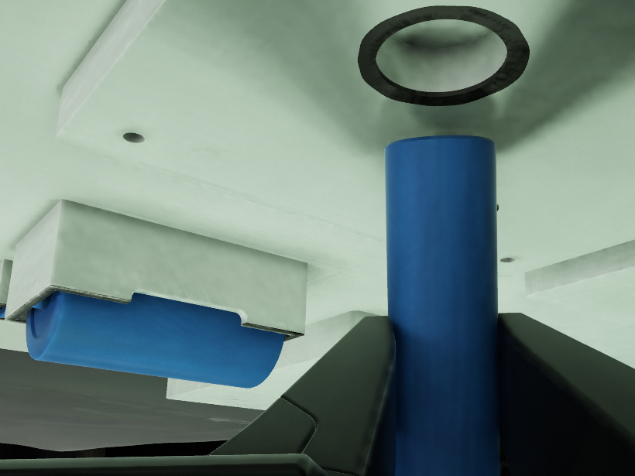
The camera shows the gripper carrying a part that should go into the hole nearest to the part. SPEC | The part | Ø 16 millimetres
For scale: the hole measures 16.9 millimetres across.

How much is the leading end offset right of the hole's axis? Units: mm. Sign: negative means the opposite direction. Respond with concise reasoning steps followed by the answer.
Leading end at (439, 143), hole at (440, 61)
Gap along the axis ≈ 5.8 mm
Pushed straight in, it lands at (439, 107)
Its miss has a component of 2.2 px left
Scale that way ≈ 7.26 px/mm
Offset = 2.2 / 7.26 = 0.3 mm
=> -0.3
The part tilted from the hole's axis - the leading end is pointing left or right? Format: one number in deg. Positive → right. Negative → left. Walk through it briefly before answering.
Leading end at (439, 143)
30 mm back along its center line: (443, 350)
If it were straight, that would be at (442, 347)
The difference has a component of 0.7 px right
At about 7.2 px/mm, that's 0.7 / 7.2 = 0.1 mm
Its tail end leans asin(0.1 / 30) = 0° that way
=> 0
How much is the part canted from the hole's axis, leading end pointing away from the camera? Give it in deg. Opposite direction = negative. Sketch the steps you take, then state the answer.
If it were straight, the part would be seen about 62° from end-on
It's seen about 82° from end-on
Its tail end leans 82 - 62 = 20° away from the camera, so its leading end points towards the camera
=> -20
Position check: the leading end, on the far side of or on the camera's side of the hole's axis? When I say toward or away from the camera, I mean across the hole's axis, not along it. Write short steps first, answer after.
Leading end at (439, 143), hole at (440, 61)
Gap along the axis ≈ 5.8 mm
Pushed straight in, it lands at (439, 107)
Its miss has a component of 46.4 px away from the camera
Scale that way ≈ 4.01 px/mm
Offset = 46.4 / 4.01 = 11.6 mm
=> Far side
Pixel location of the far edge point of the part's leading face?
(439, 151)
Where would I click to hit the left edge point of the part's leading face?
(384, 146)
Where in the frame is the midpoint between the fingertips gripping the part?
(430, 348)
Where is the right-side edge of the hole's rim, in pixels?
(507, 57)
